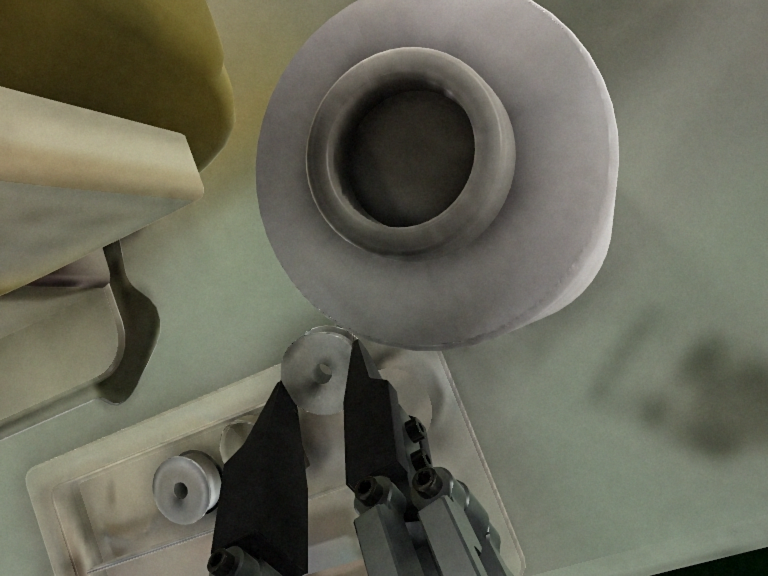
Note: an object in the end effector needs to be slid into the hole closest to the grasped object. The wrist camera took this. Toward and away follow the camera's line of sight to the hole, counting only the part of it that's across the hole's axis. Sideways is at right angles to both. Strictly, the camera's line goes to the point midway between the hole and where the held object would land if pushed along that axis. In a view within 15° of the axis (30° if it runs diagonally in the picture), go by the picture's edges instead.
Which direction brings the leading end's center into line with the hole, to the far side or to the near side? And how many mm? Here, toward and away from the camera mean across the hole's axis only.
near side, 7.1 mm
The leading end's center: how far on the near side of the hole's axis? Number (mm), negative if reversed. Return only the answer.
-7.1
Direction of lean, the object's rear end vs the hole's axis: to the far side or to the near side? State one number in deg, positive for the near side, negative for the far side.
5.5
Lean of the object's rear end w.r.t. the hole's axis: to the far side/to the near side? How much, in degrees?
near side, 5.5°
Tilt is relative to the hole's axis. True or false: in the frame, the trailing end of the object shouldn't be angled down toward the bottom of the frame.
True
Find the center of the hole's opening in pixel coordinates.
(391,409)
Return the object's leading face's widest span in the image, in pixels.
81 px
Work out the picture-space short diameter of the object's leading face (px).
76 px
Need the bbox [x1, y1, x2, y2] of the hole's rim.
[352, 368, 431, 451]
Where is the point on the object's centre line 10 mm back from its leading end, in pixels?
(321,373)
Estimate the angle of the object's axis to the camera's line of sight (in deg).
20.2°
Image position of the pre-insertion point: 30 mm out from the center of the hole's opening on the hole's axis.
(360,430)
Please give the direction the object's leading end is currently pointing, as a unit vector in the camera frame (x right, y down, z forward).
[0.14, -0.14, 0.98]
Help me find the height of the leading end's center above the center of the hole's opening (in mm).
14.4 mm
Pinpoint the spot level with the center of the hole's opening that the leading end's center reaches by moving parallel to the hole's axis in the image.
(346,359)
